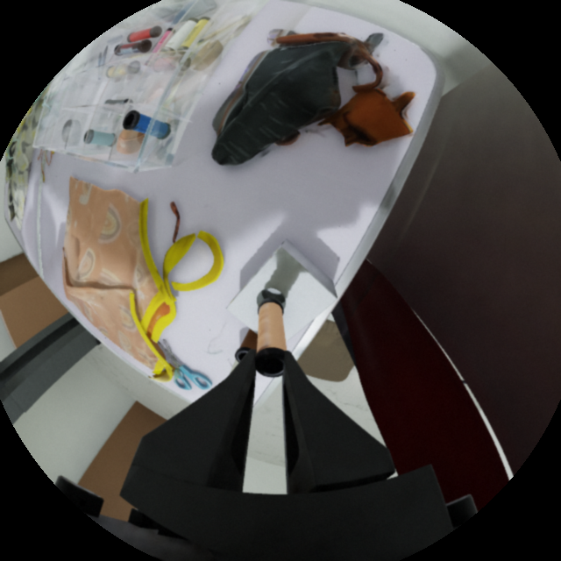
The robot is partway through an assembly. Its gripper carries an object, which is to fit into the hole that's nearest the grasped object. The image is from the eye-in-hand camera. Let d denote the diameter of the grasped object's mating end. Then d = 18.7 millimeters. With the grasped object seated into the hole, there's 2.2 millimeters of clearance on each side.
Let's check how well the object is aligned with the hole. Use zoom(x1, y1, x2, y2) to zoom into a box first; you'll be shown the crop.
zoom(210, 270, 330, 390)
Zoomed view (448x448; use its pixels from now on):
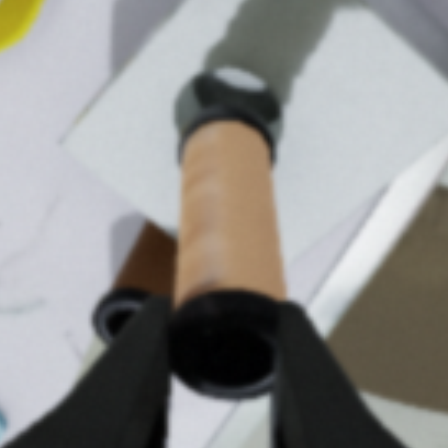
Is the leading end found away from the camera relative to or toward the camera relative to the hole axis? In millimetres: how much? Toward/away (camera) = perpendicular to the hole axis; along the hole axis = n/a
1 mm toward
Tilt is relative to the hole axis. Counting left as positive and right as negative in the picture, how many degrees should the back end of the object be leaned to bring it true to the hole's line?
10°
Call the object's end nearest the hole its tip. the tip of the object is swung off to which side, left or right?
left
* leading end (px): [226, 145]
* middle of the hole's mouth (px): [228, 119]
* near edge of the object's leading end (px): [242, 104]
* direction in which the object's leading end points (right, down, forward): [-0.03, -0.39, 0.92]
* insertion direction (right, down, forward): [0.14, -0.35, 0.93]
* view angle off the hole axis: 29°
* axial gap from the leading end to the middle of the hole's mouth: 11 mm
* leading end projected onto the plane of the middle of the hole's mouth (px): [236, 118]
